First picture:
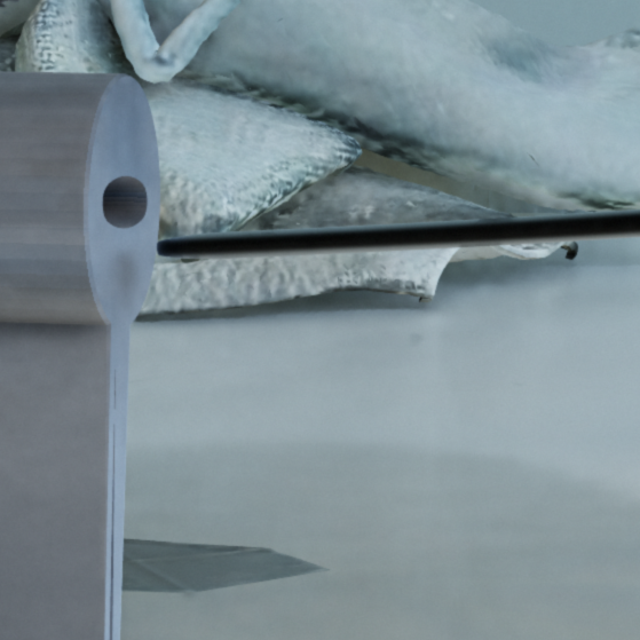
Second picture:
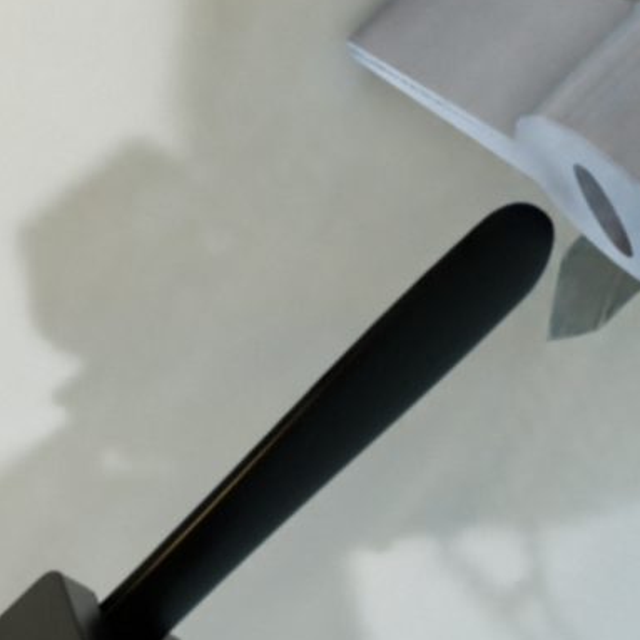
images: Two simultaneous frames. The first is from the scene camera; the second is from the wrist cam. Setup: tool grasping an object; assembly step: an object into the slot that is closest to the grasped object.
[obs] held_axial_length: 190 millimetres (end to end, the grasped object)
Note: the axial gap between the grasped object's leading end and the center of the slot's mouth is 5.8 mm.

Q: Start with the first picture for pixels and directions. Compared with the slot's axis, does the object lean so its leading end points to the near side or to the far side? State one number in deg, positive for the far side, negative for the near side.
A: 8
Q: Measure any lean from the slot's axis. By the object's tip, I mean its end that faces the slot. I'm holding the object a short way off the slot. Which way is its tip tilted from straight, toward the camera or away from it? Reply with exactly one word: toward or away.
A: away
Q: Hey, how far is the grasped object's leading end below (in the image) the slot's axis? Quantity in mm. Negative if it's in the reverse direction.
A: 6.6
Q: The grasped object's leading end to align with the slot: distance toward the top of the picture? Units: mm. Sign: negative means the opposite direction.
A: 6.6
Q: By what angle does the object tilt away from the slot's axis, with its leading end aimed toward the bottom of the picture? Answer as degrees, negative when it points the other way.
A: 5
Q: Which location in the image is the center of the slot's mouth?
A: (125, 202)
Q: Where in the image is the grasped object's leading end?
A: (162, 248)
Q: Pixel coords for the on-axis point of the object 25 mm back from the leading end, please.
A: (320, 238)
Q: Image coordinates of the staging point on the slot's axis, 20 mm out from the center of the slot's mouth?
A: (257, 205)
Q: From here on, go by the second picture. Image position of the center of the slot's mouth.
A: (604, 213)
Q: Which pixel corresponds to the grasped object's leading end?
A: (548, 220)
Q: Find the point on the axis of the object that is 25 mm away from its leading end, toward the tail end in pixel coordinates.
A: (432, 332)
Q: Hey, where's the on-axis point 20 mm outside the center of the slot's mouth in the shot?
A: (510, 308)
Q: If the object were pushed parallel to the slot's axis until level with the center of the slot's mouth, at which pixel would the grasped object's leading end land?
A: (574, 194)
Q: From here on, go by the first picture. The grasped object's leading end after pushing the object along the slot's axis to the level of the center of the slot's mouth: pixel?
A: (124, 247)
